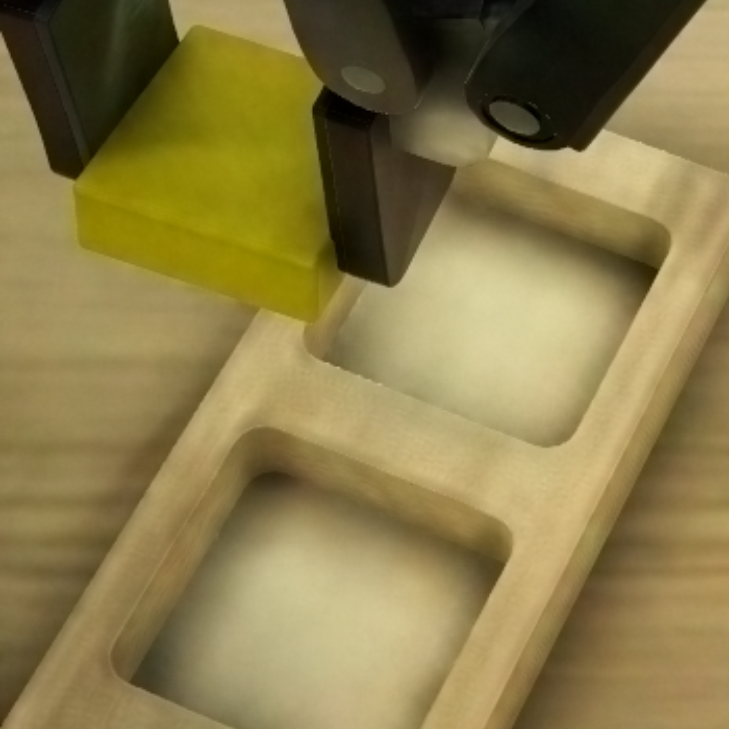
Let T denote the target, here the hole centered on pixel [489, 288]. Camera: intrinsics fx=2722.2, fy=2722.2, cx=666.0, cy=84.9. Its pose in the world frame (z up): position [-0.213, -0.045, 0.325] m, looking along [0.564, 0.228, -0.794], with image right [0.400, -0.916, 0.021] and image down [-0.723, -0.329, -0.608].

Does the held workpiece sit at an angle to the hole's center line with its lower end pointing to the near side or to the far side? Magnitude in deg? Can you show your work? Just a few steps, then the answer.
Lower end at [253, 201]
10 mm back along its center line: [251, 142]
If it were straight, that would be at [244, 153]
The difference has a component of 10.1 px to the far side
At about 6.72 px/mm, that's 10.1 / 6.72 = 1.5 mm
Its rear end leans asin(1.5 / 10) = 9° that way, so its lower end points to the near side
Answer: near side, 9 degrees

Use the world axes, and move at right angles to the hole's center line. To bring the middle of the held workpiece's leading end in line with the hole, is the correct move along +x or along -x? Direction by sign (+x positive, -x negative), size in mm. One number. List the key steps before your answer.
Move right ≈ 28.8 mm, along [0.54, -0.84, 0.00]
Move to the far side ≈ 7.6 mm, along [0.84, 0.54, 0.00]
x: 28.8 × 0.54 + 7.6 × 0.84 = 21.9 mm
Answer: 21.9

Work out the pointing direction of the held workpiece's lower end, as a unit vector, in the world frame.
[-0.18, -0.01, -0.98]

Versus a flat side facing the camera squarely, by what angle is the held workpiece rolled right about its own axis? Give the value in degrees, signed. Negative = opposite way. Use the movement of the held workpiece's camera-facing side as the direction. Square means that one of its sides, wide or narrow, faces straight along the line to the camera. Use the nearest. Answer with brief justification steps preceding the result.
Across its lower end, its midline runs from [137, 163] to [371, 239]
Square to the camera, that would run from [122, 205] to [382, 197]
So it's rolled about 27° left
Answer: -27

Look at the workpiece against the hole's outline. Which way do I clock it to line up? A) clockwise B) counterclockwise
A

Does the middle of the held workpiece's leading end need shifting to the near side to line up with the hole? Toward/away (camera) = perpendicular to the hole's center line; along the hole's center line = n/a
no

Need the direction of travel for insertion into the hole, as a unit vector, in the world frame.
[0.00, 0.00, -1.00]

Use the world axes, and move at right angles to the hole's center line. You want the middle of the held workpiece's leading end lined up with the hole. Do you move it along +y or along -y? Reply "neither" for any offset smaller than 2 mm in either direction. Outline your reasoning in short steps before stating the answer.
Move right ≈ 28.8 mm, along [0.54, -0.84, 0.00]
Move to the far side ≈ 7.6 mm, along [0.84, 0.54, 0.00]
y: 28.8 × -0.84 + 7.6 × 0.54 = -20.1 mm
Answer: -y

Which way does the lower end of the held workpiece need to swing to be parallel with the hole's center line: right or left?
right

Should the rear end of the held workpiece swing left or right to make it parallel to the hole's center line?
left

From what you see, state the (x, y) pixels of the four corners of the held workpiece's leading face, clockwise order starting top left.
[196, 82], [424, 155], [315, 330], [73, 249]

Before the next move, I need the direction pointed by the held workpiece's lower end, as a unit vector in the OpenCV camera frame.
[-0.09, 0.73, 0.68]

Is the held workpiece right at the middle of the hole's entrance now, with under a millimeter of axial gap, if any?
no

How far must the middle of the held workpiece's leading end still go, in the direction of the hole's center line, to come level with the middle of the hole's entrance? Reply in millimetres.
37.2 mm

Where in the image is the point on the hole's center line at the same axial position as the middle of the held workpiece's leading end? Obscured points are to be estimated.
[480, 124]

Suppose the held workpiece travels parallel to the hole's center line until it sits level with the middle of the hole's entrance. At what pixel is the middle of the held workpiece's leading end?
[281, 361]
